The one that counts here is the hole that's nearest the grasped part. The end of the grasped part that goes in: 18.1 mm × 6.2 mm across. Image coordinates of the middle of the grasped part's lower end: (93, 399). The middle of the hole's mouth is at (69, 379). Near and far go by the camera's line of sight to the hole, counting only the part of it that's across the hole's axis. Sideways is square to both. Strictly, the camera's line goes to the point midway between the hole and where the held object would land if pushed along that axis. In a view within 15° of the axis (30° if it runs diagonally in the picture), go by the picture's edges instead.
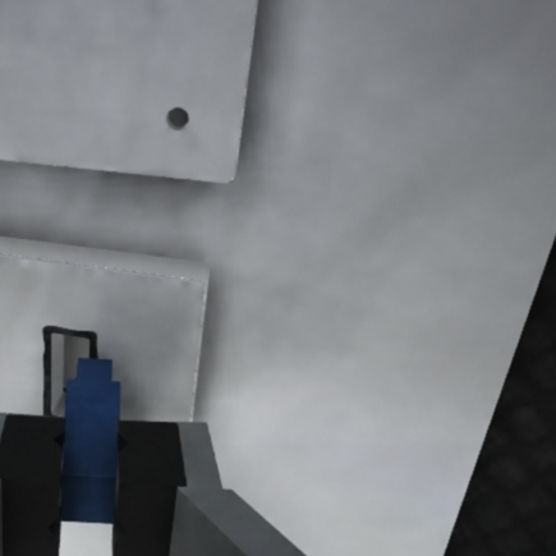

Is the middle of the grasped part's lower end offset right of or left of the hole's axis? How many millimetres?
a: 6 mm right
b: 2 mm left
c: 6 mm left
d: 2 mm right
a
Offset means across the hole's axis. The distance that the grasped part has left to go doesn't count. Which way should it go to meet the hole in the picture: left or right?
Left
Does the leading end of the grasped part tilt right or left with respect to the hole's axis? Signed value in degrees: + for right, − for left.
-12
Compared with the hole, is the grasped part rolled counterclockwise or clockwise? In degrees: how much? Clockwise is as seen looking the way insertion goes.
0°
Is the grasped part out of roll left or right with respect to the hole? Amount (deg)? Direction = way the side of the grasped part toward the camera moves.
0°
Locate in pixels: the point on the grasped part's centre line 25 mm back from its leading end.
(87, 498)
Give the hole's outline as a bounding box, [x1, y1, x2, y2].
[50, 332, 90, 423]
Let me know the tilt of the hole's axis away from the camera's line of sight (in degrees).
38°
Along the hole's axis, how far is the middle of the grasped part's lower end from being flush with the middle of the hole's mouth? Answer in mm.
2 mm
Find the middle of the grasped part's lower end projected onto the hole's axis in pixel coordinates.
(66, 385)
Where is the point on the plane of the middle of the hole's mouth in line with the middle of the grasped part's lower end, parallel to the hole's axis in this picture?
(95, 392)
